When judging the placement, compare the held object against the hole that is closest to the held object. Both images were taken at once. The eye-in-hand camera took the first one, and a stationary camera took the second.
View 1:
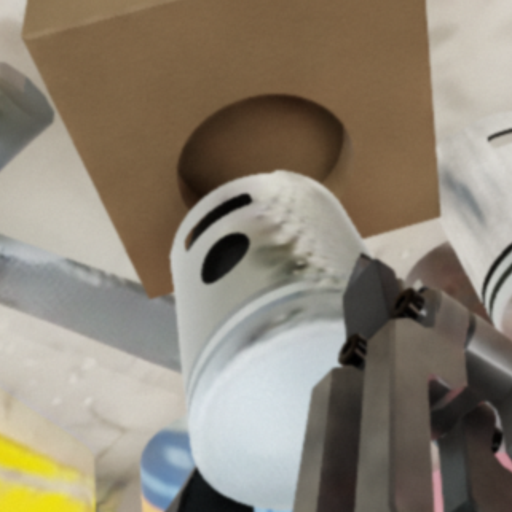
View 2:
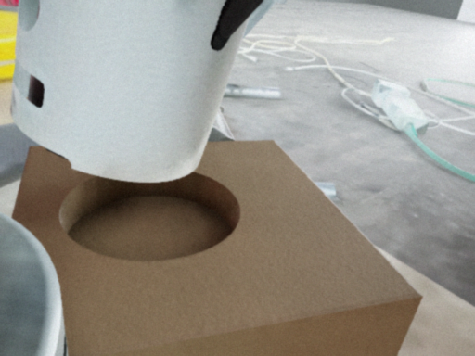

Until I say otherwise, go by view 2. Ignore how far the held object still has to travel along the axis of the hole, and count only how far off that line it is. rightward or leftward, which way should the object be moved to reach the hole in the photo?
rightward
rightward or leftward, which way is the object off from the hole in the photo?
leftward
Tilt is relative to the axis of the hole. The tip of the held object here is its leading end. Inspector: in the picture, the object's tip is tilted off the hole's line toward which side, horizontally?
Left
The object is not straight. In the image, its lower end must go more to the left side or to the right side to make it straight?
right
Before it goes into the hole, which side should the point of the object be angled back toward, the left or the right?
It should be angled back toward the right.
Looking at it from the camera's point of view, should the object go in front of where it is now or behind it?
front
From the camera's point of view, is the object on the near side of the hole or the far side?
The far side.
